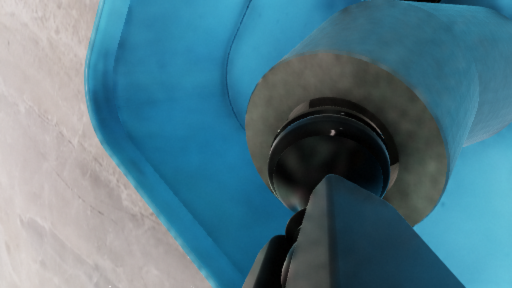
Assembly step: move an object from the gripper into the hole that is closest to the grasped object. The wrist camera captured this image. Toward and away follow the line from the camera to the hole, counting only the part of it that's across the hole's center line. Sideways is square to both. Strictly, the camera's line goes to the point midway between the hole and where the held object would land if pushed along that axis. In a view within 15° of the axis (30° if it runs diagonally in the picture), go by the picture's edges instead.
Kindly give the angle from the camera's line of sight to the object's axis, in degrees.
34.2
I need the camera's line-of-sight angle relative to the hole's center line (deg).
37.6
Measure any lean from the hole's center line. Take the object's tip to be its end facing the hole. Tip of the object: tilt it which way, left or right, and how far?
17.5° to the right
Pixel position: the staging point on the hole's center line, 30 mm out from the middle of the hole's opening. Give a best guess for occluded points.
[258, 263]
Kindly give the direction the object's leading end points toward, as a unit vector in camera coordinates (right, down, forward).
[0.14, -0.54, 0.83]
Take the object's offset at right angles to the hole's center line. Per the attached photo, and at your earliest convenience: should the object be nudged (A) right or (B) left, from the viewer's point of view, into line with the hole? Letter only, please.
A
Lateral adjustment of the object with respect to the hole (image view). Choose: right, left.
Right
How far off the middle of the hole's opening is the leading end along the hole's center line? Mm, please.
4 mm
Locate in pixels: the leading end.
[329, 155]
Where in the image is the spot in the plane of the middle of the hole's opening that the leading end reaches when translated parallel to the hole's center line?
[336, 144]
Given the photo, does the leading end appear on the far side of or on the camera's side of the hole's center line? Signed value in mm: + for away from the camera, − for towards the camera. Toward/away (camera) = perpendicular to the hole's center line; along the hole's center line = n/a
-1
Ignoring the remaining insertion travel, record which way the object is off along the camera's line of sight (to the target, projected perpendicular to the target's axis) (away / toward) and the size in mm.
Toward, 1 mm
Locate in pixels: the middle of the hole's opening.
[338, 152]
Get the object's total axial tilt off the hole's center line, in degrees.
19.3
